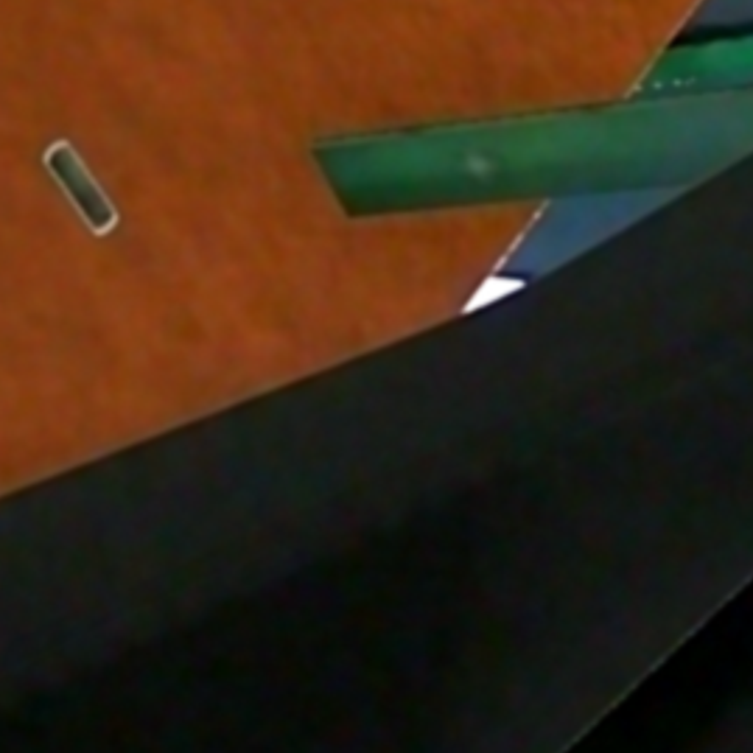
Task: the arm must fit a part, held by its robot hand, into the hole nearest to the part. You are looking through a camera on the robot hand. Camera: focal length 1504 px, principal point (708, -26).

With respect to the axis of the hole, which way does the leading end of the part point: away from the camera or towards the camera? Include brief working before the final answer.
Leading end at (333, 178)
20 mm back along its center line: (667, 141)
If it were straight, that would be at (632, 154)
The difference has a component of 40.9 px away from the camera
At about 12.51 px/mm, that's 40.9 / 12.51 = 3.3 mm
Its rear end leans asin(3.3 / 20) = 9° that way, so its leading end points towards the camera
Answer: Towards
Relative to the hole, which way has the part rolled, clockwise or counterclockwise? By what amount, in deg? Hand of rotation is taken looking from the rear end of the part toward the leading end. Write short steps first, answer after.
Across its leading end, its midline runs from (311, 140) to (353, 215)
Matched to the hole, that would run from (312, 139) to (353, 216)
So it's rolled about 1° counterclockwise
Answer: 1 degree counterclockwise
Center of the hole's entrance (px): (81, 188)
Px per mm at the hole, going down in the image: 16.3
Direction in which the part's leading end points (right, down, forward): [-0.90, 0.14, 0.40]
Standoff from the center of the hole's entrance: 22.6 mm
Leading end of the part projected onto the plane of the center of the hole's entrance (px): (79, 198)
